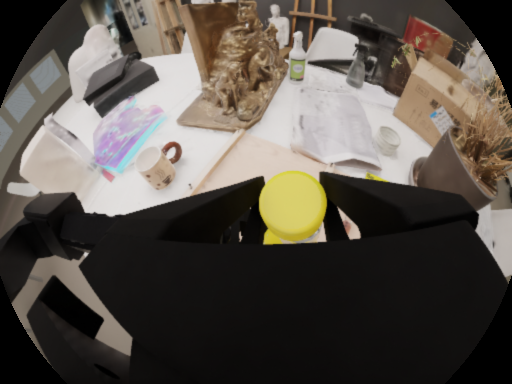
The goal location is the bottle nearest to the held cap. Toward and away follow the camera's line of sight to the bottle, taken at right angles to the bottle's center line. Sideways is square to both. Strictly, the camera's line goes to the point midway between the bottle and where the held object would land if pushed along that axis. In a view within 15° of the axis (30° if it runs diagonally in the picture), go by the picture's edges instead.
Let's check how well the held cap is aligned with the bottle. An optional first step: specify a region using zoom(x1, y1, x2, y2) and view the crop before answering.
zoom(200, 150, 330, 280)
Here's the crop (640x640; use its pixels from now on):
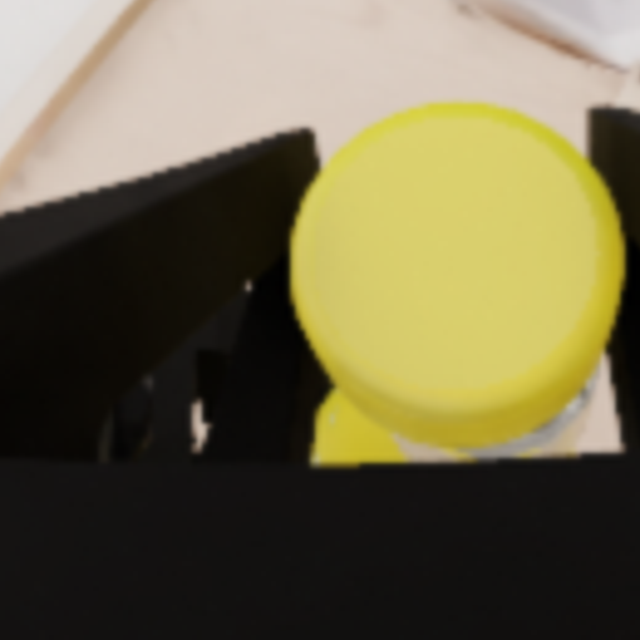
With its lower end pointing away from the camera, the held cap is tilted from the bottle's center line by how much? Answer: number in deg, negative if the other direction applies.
10
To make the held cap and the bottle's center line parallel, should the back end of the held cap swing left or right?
Right
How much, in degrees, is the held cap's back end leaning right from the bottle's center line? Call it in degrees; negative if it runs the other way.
-5
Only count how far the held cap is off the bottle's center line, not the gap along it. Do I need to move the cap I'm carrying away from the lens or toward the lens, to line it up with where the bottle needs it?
I need to move it away from the lens.
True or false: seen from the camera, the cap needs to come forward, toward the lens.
False
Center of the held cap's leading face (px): (461, 300)
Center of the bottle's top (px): (506, 345)
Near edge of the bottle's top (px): (473, 430)
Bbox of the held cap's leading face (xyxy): [315, 162, 610, 450]
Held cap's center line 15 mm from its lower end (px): (456, 257)
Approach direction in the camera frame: [0.07, 0.47, 0.88]
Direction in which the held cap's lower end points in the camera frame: [0.23, 0.35, 0.91]
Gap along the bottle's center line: 27.3 mm
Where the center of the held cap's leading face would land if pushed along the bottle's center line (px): (438, 378)
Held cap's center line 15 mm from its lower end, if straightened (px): (480, 237)
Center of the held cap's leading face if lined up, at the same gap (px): (546, 260)
